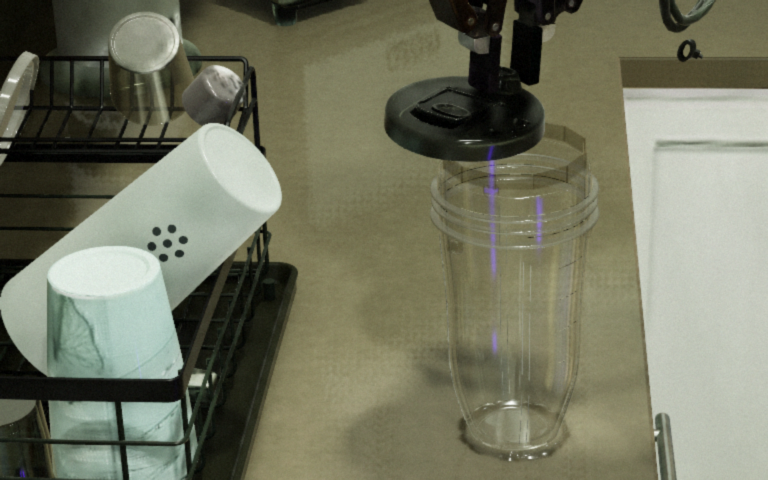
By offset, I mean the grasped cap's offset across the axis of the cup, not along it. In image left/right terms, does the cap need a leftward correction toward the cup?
No
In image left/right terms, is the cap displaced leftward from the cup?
Yes
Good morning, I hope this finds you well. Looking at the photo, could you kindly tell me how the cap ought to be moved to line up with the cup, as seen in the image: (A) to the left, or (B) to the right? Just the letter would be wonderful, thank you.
B
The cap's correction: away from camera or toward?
Toward the camera.
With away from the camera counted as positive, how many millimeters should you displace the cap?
-6.9 mm
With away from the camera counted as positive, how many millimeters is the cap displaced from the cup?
6.9 mm
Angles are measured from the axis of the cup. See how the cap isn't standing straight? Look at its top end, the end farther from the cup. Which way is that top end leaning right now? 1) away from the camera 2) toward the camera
2
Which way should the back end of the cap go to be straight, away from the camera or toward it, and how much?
Away from the camera, 3 degrees.
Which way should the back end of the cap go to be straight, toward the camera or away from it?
Away from the camera, by 3°.
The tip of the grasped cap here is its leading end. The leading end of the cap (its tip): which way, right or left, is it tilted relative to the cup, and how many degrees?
Left, 3°
